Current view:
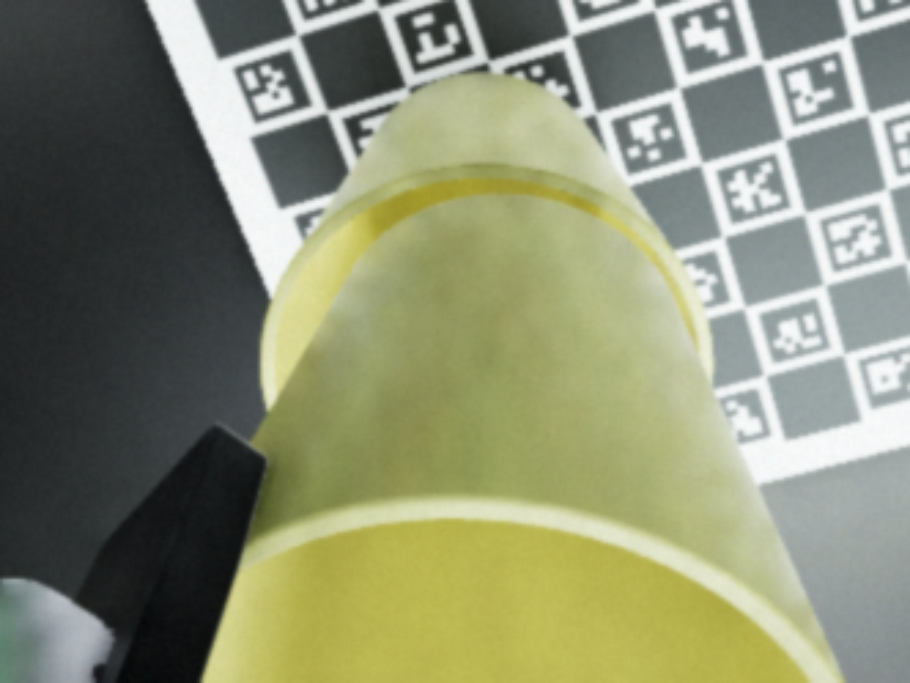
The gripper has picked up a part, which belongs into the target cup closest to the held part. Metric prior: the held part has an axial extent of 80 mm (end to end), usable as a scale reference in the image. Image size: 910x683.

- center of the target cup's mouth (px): (485, 375)
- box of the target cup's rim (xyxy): [275, 178, 696, 551]
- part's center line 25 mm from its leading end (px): (500, 446)
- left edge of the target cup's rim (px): (273, 378)
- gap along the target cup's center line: 4.8 mm

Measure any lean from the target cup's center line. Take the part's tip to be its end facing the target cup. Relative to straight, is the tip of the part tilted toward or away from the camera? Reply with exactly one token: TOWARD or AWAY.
TOWARD

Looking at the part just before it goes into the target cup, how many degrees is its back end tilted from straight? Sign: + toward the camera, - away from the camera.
-3°

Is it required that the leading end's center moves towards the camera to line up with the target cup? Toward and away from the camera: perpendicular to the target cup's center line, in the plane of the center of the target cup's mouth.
no

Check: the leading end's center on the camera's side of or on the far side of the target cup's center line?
camera's side

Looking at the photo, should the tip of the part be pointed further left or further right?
It should be pointed further left.

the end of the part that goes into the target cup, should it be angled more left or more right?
left
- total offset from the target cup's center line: 9.3 mm
